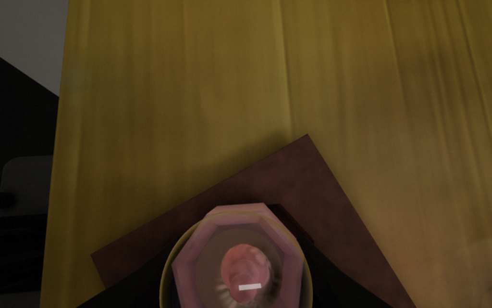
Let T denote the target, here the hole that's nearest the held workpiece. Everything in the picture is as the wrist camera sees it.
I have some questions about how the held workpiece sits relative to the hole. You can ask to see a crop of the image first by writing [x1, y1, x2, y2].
[90, 18, 380, 308]
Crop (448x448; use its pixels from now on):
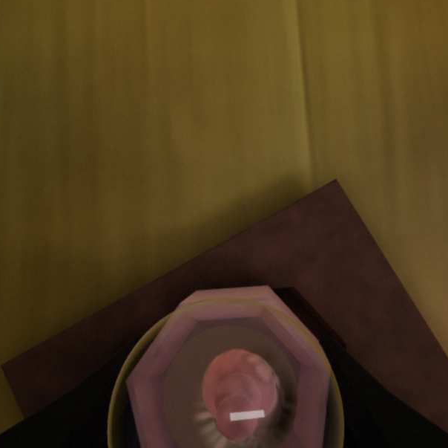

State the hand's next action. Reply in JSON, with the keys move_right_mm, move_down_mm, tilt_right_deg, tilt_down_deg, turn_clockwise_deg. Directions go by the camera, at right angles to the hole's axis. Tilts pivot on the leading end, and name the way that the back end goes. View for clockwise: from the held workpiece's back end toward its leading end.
{"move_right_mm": 7.7, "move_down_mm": 2.4, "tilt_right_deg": 5, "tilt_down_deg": 0, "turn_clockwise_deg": 0}

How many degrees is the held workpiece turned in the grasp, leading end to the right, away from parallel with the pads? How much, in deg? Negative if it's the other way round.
1
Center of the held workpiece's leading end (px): (237, 365)
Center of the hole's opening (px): (262, 372)
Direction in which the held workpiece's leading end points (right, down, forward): [0.02, 0.20, 0.98]

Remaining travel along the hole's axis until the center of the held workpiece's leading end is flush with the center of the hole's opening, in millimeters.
Hard to tell from nearly end-on: roughly 0 to 8 mm. A side view would help.
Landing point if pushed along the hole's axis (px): (236, 364)
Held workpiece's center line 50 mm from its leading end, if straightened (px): (253, 410)
